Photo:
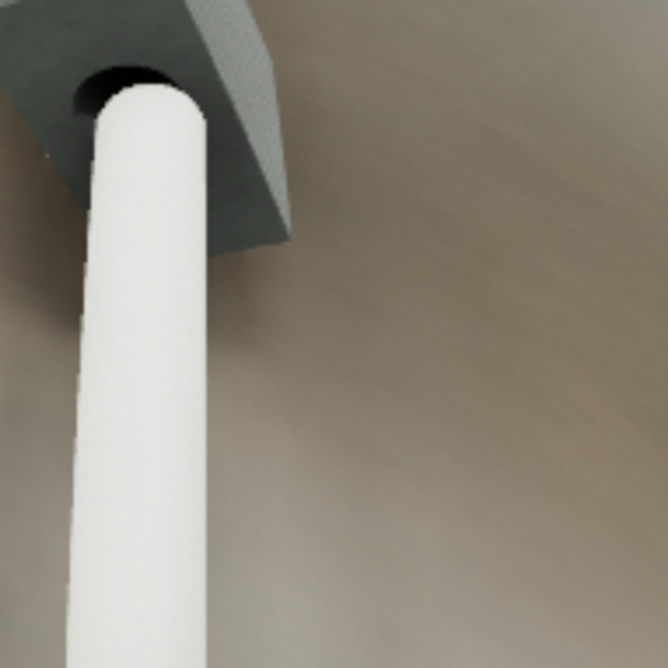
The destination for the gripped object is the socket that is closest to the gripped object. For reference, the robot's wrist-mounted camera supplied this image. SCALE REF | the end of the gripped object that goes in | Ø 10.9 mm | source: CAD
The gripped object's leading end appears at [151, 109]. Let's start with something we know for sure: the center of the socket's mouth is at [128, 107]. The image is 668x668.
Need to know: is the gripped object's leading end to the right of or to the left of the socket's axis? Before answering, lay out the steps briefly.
Leading end at [151, 109], socket at [128, 107]
Gap along the axis ≈ 1.5 mm
Pushed straight in, it lands at [151, 103]
Its miss has a component of 22.7 px to the right
Scale that way ≈ 9.8 px/mm
Offset = 22.7 / 9.8 = 2.3 mm
Answer: Right

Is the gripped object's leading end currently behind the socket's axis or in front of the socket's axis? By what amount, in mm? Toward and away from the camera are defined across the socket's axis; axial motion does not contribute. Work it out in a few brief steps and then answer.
Leading end at [151, 109], socket at [128, 107]
Gap along the axis ≈ 1.5 mm
Pushed straight in, it lands at [151, 103]
Its miss has a component of 3.7 px toward the viewer
Scale that way ≈ 7.06 px/mm
Offset = 3.7 / 7.06 = 0.5 mm
Answer: In front, 0.5 mm

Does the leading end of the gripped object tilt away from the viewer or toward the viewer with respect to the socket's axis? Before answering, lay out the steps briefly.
If it were straight, the gripped object would be seen about 30° from end-on
It's seen about 40° from end-on
Its back end leans 40 - 30 = 10° away from the viewer, so its leading end points toward the viewer
Answer: Toward
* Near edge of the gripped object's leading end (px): [153, 78]
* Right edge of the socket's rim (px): [185, 108]
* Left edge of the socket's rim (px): [71, 106]
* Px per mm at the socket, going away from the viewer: 7.0
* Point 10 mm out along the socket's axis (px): [126, 150]
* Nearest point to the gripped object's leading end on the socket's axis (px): [128, 113]
